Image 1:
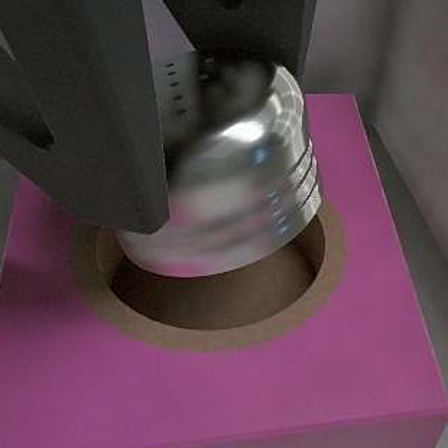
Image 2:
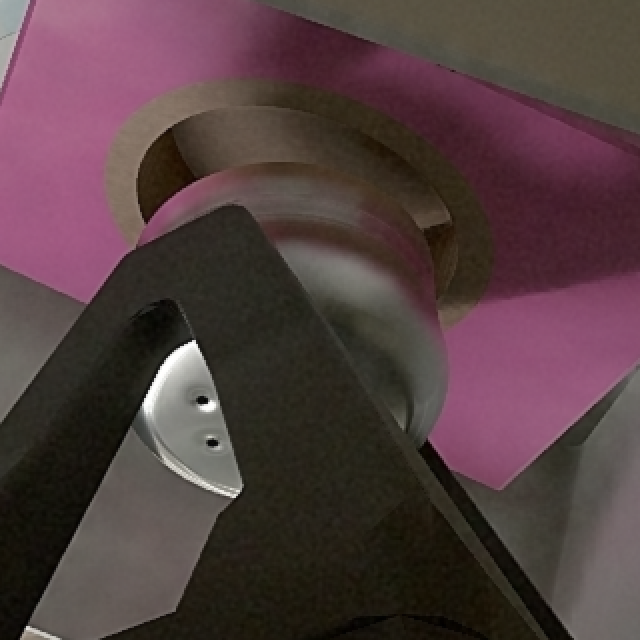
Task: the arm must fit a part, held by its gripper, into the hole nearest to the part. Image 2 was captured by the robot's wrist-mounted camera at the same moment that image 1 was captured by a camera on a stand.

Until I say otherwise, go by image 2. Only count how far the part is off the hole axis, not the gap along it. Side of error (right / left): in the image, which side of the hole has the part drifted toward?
Right
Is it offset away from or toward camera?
Away
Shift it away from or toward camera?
Toward
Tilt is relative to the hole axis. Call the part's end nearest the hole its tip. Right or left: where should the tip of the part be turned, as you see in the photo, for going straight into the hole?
right
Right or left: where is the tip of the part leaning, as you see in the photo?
left
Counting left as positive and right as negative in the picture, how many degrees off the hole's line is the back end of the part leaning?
-12°
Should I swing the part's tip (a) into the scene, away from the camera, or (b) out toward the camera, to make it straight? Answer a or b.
b
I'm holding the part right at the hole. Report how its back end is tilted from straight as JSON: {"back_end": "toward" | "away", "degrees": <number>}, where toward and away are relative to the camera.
{"back_end": "toward", "degrees": 14}
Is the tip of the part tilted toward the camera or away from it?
away
